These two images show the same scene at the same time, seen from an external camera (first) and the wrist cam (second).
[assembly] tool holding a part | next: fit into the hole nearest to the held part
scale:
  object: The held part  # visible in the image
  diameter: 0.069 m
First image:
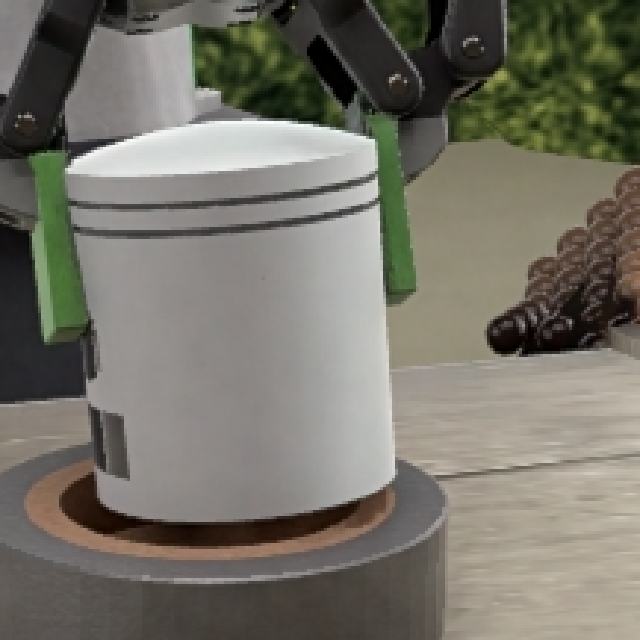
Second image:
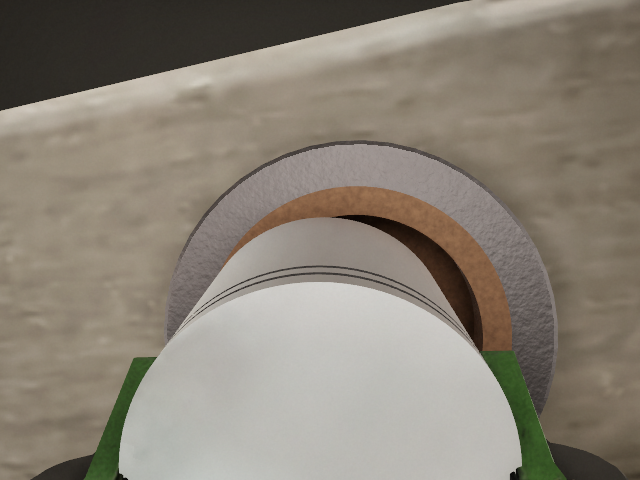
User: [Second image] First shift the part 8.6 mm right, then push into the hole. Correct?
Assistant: Not yet. Tilt the part's back end 4 degrees left and 4 degrees toward the top of the picture, pivoting on its leading end. Then make that move, and push it straight in.
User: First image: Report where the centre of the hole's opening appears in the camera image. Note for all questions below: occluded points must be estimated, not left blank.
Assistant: [210, 497]
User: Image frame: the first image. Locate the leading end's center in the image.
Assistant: [247, 481]
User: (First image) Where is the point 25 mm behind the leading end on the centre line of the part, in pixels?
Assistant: [237, 374]
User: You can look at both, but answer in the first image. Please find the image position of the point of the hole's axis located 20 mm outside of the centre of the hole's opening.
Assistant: [209, 413]
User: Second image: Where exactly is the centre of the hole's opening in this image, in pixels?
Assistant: [356, 339]
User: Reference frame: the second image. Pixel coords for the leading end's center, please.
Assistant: [324, 340]
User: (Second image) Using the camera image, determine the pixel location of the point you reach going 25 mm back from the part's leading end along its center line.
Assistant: [323, 373]
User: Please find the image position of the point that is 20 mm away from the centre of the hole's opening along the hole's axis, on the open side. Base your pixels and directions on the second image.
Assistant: [353, 358]
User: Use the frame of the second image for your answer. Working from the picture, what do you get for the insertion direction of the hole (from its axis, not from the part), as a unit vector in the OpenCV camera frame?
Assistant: [0.08, -0.10, 0.99]
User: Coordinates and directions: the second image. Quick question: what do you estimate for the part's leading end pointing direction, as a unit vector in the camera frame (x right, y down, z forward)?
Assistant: [0.02, -0.18, 0.98]
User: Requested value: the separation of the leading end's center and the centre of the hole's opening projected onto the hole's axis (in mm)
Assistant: 3.5 mm
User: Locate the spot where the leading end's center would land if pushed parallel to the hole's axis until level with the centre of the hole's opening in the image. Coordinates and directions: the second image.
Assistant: [325, 337]
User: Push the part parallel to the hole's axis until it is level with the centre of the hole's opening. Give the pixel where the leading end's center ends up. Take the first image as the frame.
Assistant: [247, 495]
